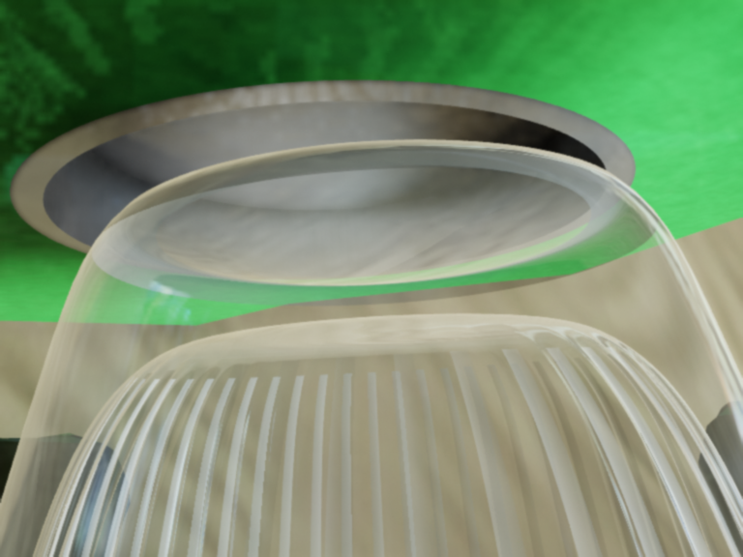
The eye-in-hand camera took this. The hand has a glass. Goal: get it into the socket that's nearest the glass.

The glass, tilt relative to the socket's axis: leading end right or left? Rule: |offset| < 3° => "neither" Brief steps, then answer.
Leading end at (374, 243)
30 mm back along its center line: (389, 525)
If it were straight, that would be at (392, 524)
The difference has a component of 2.8 px left
At about 9.68 px/mm, that's 2.8 / 9.68 = 0.3 mm
Its tail end leans asin(0.3 / 30) = 1° that way, so its leading end points right
Answer: neither

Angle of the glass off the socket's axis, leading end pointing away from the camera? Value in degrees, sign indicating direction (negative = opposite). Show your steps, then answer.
If it were straight, the glass would be seen about 76° from end-on
It's seen about 75° from end-on
Its tail end leans 76 - 75 = 1° towards the camera, so its leading end points away from the camera
Answer: +1

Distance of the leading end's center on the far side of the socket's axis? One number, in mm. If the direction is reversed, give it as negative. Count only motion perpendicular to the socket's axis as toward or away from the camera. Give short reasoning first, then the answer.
Leading end at (374, 243), socket at (336, 228)
Gap along the axis ≈ 4.4 mm
Pushed straight in, it lands at (371, 206)
Its miss has a component of 19.7 px towards the camera
Scale that way ≈ 2.4 px/mm
Offset = 19.7 / 2.4 = 8.2 mm
Answer: -8.2

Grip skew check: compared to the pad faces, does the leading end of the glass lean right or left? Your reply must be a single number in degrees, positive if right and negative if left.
0

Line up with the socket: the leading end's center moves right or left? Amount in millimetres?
4.5 mm left

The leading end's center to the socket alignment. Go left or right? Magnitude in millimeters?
4.5 mm left
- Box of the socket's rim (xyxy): [43, 102, 605, 276]
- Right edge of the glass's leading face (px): (614, 232)
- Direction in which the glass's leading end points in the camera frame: [-0.05, -0.98, 0.19]
